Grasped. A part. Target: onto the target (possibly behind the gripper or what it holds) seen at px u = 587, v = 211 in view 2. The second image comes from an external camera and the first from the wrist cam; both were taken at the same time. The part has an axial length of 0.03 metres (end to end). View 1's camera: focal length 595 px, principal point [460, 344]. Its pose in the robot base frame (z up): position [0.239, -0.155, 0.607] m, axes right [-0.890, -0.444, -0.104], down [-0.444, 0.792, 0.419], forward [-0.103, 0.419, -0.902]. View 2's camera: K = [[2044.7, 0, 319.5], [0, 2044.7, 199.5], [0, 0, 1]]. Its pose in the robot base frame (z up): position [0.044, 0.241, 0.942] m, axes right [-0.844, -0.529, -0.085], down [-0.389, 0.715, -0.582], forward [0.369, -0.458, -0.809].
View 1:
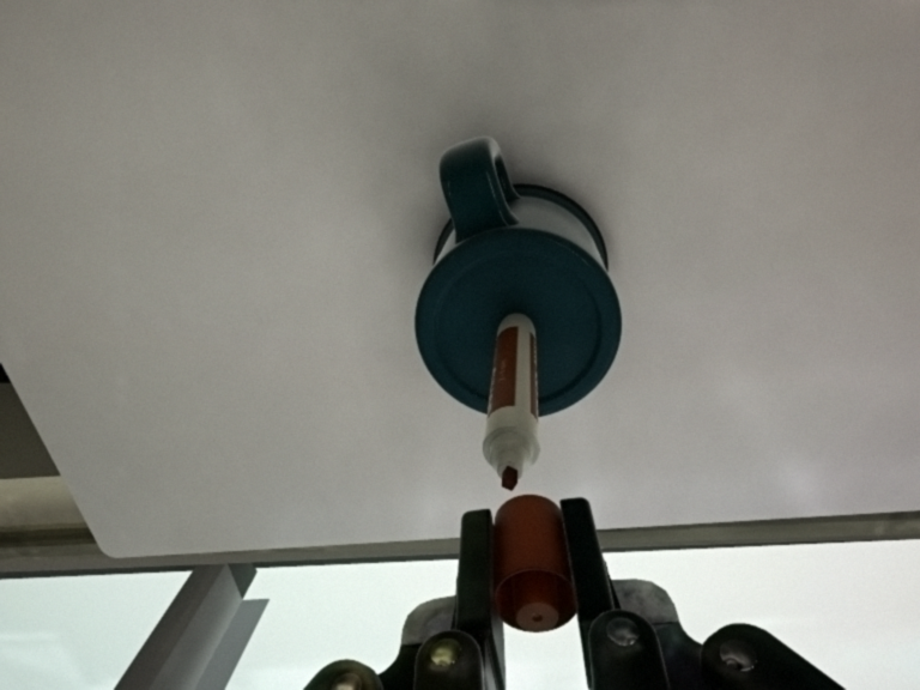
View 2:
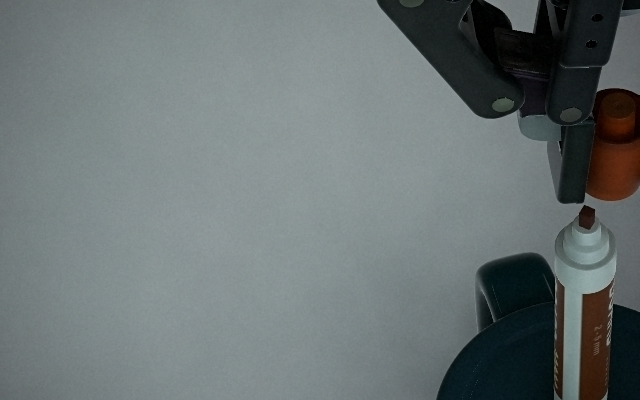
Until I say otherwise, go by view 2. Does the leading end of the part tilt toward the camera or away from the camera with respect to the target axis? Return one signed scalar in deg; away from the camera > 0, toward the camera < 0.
-1
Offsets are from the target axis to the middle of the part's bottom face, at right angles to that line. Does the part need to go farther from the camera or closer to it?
Closer to the camera, by 1.0 mm.
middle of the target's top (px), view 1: [509, 485]
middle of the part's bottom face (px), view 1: [529, 522]
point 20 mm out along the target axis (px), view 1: [507, 534]
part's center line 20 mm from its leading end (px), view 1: [534, 580]
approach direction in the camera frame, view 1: [0.10, -0.42, 0.90]
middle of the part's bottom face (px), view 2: [608, 175]
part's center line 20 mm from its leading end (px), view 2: [614, 129]
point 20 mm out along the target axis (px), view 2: [588, 168]
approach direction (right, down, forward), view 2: [0.09, 0.58, 0.81]
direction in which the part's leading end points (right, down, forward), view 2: [0.03, 0.60, 0.80]
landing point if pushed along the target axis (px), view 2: [607, 208]
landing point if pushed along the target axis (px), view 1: [529, 483]
